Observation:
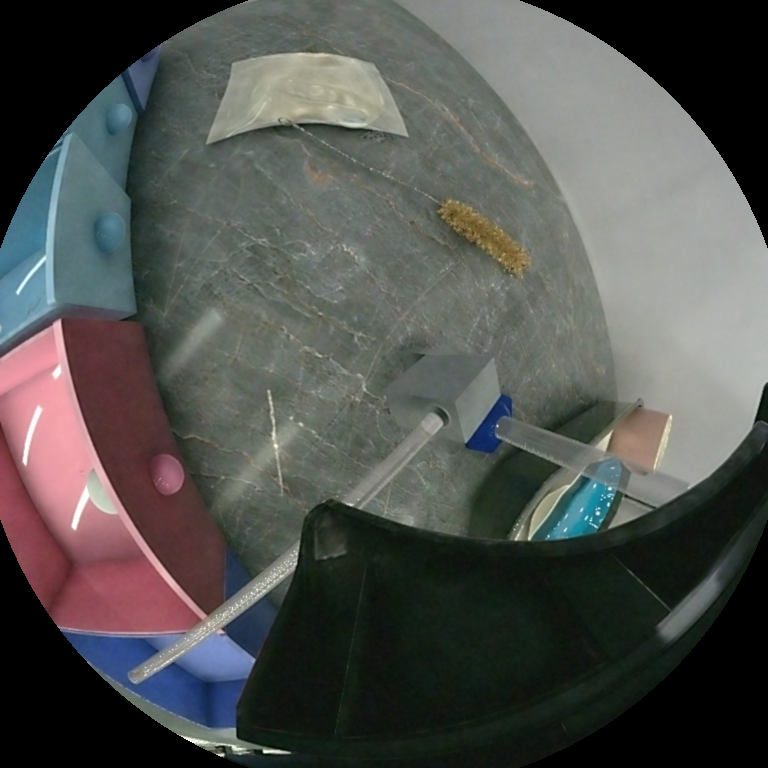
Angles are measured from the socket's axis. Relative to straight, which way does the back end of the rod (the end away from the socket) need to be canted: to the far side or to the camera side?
Camera side
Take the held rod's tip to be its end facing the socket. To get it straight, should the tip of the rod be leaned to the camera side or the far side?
Lean it 11° to the far side.
